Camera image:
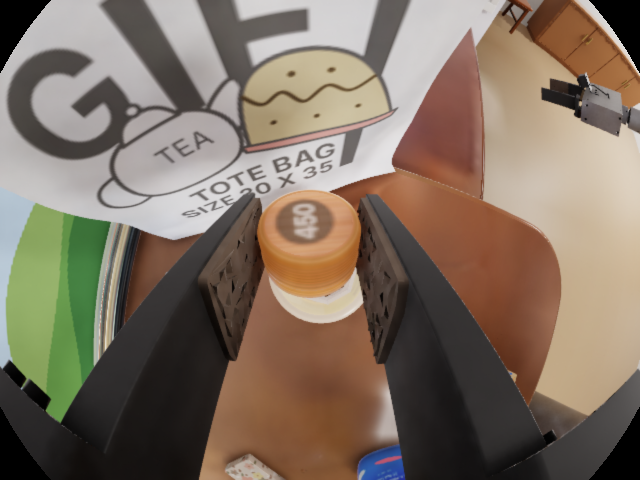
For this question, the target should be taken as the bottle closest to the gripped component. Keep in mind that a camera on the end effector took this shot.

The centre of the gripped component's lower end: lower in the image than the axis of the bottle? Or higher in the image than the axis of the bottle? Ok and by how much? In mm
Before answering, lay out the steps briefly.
Leading end at (310, 257), bottle at (323, 270)
Gap along the axis ≈ 10.2 mm
Pushed straight on, it lands at (311, 258)
Its miss has a component of 12.1 px toward the top of the picture
Scale that way ≈ 2.57 px/mm
Offset = 12.1 / 2.57 = 4.7 mm
=> Higher, 4.7 mm

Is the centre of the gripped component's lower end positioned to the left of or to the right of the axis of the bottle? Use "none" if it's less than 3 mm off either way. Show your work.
Leading end at (310, 257), bottle at (323, 270)
Gap along the axis ≈ 10.2 mm
Pushed straight on, it lands at (311, 258)
Its miss has a component of 12.8 px left
Scale that way ≈ 2.57 px/mm
Offset = 12.8 / 2.57 = 5.0 mm
=> Left

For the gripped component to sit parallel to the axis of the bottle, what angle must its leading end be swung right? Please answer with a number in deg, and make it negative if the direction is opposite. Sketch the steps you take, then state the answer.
Leading end at (310, 257)
10 mm back along its center line: (309, 239)
If it were straight, that would be at (309, 255)
The difference has a component of 0.2 px left
At about 3.2 px/mm, that's 0.2 / 3.2 = 0.1 mm
Its rear end leans asin(0.1 / 10) = 1° that way, so its leading end points right
=> -1

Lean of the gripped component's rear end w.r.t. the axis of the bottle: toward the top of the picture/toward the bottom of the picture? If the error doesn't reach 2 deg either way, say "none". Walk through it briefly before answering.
Leading end at (310, 257)
10 mm back along its center line: (309, 239)
If it were straight, that would be at (309, 255)
The difference has a component of 16.8 px toward the top of the picture
At about 3.19 px/mm, that's 16.8 / 3.19 = 5.3 mm
Its rear end leans asin(5.3 / 10) = 32° that way, so its leading end points toward the bottom of the picture
=> Up

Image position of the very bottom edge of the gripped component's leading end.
(309, 298)

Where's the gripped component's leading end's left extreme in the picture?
(265, 257)

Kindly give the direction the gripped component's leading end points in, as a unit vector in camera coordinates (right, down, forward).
[0.00, 0.63, 0.78]

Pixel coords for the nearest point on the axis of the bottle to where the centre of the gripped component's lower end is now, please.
(324, 270)

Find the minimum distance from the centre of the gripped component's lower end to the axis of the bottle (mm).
6.9 mm
